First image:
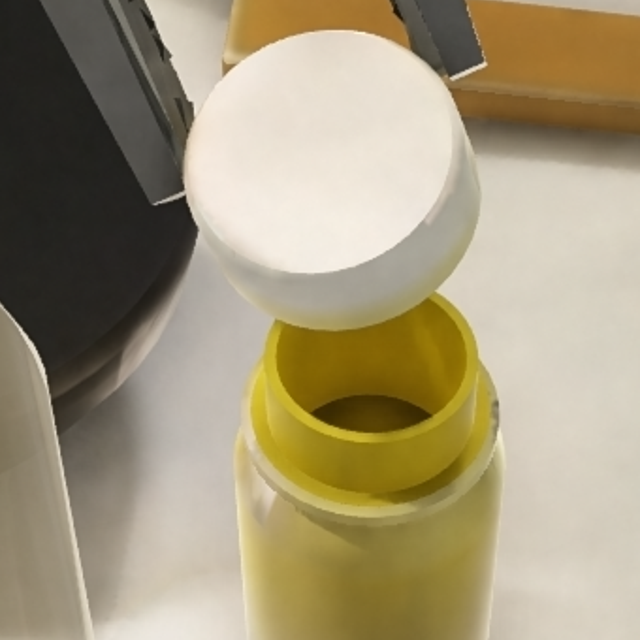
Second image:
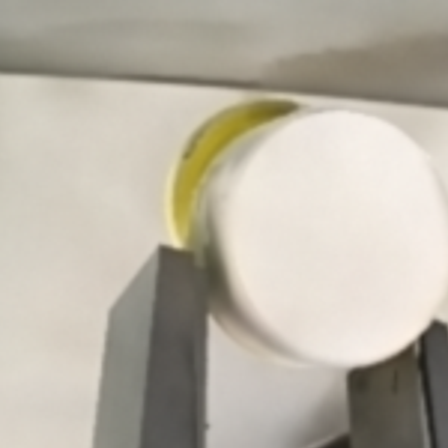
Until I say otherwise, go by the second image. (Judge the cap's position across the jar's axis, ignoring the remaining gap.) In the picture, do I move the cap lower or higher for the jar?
Move it higher in the picture.
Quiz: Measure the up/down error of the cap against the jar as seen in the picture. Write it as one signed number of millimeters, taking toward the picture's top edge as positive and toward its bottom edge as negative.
-5 mm
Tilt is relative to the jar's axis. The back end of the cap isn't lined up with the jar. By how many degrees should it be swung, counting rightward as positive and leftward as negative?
-18°
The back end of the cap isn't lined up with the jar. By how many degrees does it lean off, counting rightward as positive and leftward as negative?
+18°
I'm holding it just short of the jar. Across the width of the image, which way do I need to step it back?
To the left.
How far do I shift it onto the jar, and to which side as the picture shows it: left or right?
1 mm to the left
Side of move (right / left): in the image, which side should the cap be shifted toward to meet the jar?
Left
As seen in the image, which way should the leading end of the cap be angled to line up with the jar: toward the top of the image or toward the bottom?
top
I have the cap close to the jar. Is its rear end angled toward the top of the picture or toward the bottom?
Top
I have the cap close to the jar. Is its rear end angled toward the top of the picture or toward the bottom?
Top
